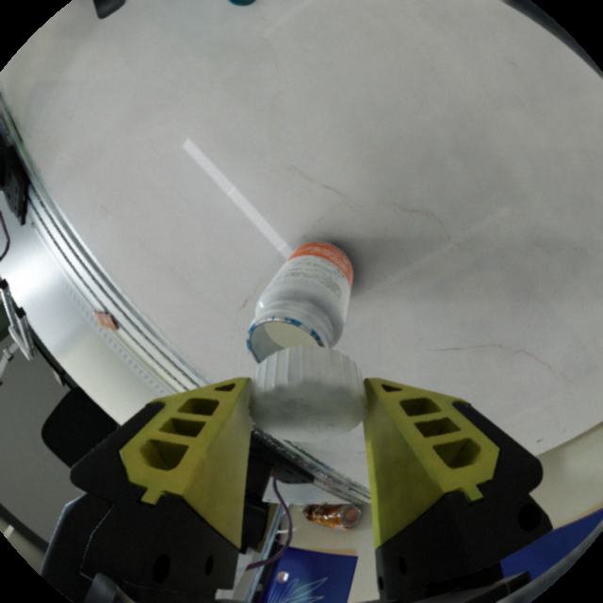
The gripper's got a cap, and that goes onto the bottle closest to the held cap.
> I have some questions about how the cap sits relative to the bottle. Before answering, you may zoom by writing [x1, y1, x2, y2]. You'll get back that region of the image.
[230, 240, 460, 470]
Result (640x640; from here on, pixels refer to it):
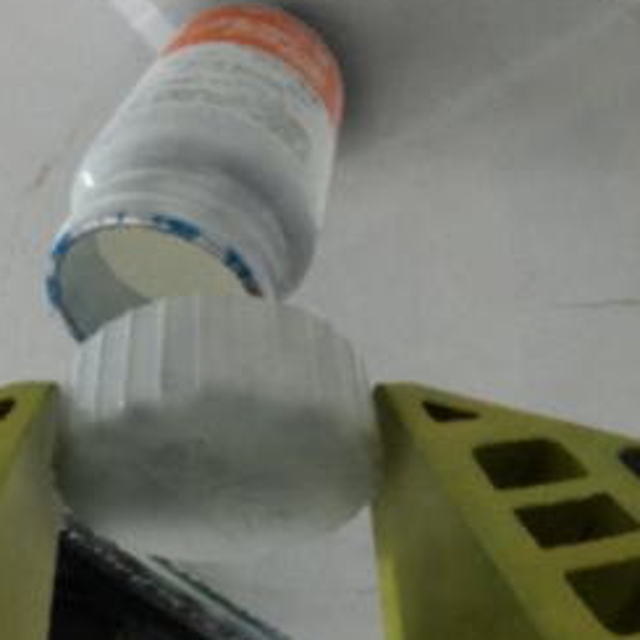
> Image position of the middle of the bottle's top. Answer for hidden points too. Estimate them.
(153, 311)
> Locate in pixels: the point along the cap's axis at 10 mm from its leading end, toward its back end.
(217, 461)
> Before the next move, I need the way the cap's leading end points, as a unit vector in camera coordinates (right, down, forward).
[0.00, -0.55, 0.84]
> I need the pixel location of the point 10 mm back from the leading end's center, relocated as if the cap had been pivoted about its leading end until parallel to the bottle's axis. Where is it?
(197, 459)
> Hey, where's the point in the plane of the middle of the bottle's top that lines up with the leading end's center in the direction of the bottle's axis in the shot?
(235, 340)
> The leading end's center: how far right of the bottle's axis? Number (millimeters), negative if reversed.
13
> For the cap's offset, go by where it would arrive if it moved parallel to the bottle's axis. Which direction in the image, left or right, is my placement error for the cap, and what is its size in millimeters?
Right, 13 mm
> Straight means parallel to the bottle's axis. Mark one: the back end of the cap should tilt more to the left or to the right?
left
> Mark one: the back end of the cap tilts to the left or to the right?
right
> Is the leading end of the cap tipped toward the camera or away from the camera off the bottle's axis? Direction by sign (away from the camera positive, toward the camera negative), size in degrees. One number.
3.9
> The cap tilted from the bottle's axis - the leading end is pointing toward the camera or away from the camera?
Away
